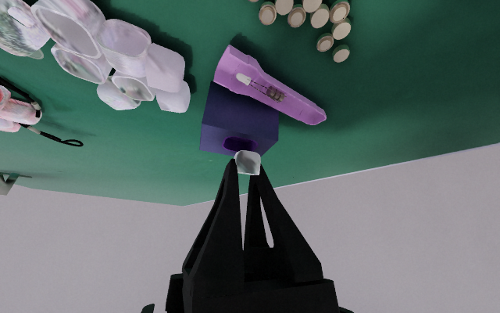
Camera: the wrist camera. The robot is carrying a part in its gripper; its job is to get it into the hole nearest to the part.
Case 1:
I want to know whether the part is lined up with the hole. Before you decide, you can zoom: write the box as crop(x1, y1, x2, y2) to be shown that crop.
crop(200, 110, 300, 210)
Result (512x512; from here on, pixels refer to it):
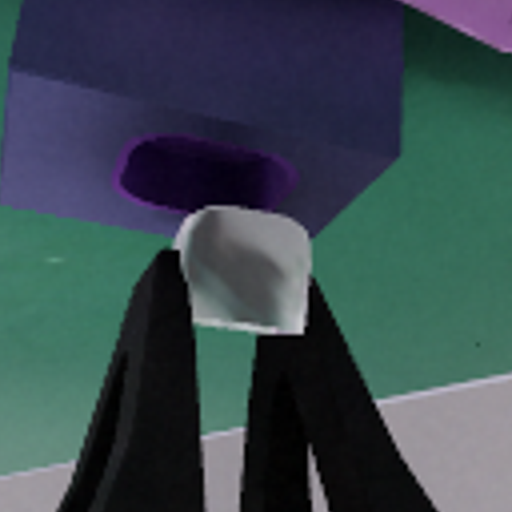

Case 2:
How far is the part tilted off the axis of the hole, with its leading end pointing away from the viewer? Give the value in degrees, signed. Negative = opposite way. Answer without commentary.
-13

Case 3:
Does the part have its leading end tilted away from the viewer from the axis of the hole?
no

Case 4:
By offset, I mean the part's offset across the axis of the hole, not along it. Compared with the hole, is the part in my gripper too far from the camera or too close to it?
It's too far from the camera.

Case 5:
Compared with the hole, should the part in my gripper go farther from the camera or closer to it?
It should go closer to the camera.
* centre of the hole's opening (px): (202,181)
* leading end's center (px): (245,217)
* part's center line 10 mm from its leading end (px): (237,282)
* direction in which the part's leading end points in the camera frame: [0.13, -0.98, 0.16]
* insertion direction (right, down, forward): [0.07, -0.92, 0.38]
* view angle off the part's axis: 80°
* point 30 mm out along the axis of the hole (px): (181,384)
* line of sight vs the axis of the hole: 64°
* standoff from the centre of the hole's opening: 2 mm
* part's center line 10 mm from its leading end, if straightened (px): (240,279)
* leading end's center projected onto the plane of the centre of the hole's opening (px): (246,203)
